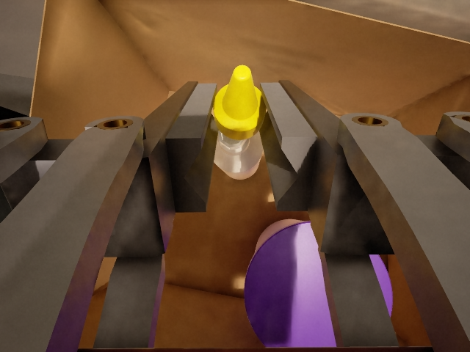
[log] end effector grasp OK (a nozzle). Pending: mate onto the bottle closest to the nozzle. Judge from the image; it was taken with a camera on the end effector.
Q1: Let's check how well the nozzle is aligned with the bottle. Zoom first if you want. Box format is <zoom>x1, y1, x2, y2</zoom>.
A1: <zoom>170, 70, 290, 190</zoom>
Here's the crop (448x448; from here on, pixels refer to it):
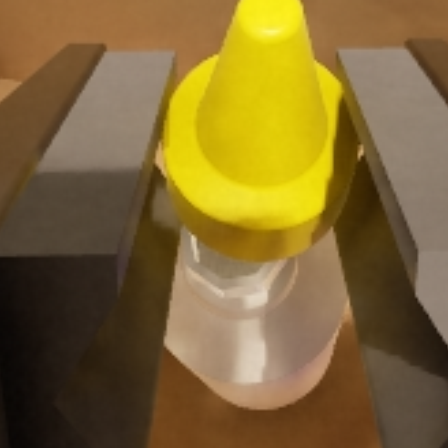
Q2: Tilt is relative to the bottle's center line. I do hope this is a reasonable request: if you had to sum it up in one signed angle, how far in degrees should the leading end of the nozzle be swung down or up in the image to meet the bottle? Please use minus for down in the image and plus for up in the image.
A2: +7°
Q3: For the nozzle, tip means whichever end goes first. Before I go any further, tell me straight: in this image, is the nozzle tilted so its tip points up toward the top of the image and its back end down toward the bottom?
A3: No
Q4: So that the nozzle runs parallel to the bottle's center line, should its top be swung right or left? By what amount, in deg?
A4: 4° left
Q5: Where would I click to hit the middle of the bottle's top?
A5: (233, 236)
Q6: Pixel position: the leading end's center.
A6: (258, 178)
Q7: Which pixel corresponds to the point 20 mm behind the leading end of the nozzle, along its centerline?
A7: (264, 92)
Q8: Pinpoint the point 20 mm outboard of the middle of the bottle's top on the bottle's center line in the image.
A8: (222, 201)
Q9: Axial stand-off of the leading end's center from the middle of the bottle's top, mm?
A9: Hard to tell from nearly end-on: roughly 28 to 44 mm. A side view would help.
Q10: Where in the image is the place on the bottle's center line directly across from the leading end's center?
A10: (214, 175)
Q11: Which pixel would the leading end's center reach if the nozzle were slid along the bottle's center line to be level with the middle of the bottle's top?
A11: (267, 238)
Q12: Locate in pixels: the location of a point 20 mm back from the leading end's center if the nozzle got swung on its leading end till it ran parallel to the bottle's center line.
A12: (249, 119)
